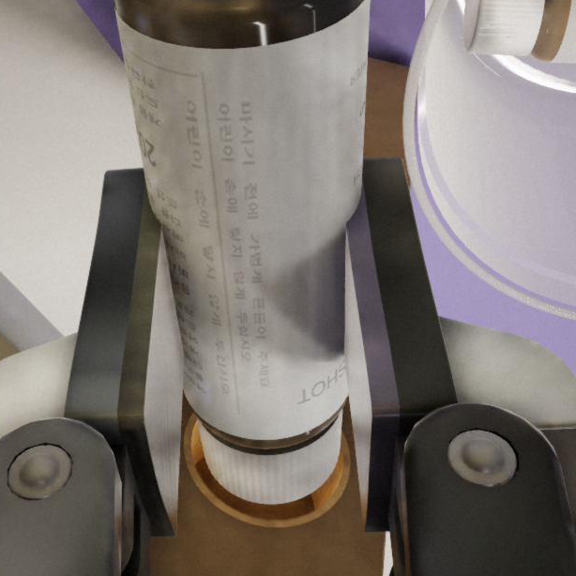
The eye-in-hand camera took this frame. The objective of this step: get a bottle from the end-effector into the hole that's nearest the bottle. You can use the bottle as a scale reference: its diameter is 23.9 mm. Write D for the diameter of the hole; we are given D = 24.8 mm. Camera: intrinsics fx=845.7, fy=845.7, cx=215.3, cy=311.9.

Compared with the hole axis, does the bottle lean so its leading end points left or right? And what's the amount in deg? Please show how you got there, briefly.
Leading end at [271, 447]
50 mm back along its center line: [254, 190]
If it were straight, that would be at [356, 211]
The difference has a component of 103.7 px left
At about 8.91 px/mm, that's 103.7 / 8.91 = 11.6 mm
Its tail end leans asin(11.6 / 50) = 13° that way, so its leading end points right
Final answer: Right, 13°
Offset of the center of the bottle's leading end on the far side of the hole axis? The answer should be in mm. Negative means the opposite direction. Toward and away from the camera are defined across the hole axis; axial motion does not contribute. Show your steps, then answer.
Leading end at [271, 447], hole at [267, 449]
Gap along the axis ≈ 4.1 mm
Pushed straight in, it lands at [266, 461]
Its miss has a component of 11.8 px towards the camera
Scale that way ≈ 5.29 px/mm
Offset = 11.8 / 5.29 = 2.2 mm
Final answer: -2.2
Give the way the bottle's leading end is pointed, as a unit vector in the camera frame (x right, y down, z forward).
[0.09, 0.70, 0.71]
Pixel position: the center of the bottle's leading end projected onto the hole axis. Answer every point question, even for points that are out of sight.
[272, 435]
